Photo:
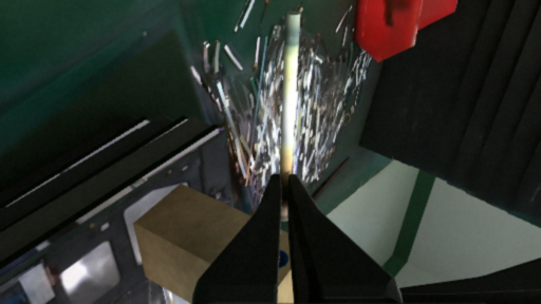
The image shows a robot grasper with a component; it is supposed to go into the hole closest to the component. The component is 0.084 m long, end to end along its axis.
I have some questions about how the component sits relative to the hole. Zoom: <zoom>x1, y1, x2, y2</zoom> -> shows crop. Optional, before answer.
<zoom>200, 160, 340, 300</zoom>
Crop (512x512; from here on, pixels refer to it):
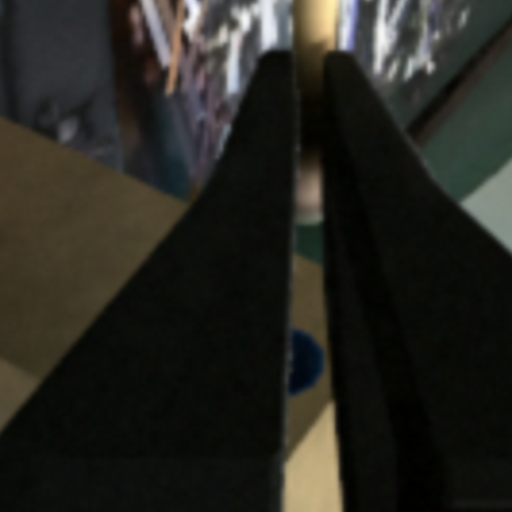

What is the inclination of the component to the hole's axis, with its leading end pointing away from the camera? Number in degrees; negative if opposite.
-6.0

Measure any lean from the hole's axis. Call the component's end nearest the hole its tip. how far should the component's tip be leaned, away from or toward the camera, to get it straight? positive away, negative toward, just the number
+6.0°

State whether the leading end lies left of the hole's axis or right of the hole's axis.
right

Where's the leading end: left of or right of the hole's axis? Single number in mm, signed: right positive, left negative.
2.5
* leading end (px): (305, 211)
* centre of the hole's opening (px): (279, 360)
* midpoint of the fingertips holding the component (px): (306, 91)
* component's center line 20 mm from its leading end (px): (312, 63)
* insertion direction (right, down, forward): [-0.01, 0.80, 0.60]
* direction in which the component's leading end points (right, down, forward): [-0.02, 0.86, 0.52]
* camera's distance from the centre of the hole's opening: 21.7 cm
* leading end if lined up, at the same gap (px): (283, 208)
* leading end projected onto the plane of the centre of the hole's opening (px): (300, 363)
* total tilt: 6.0 deg
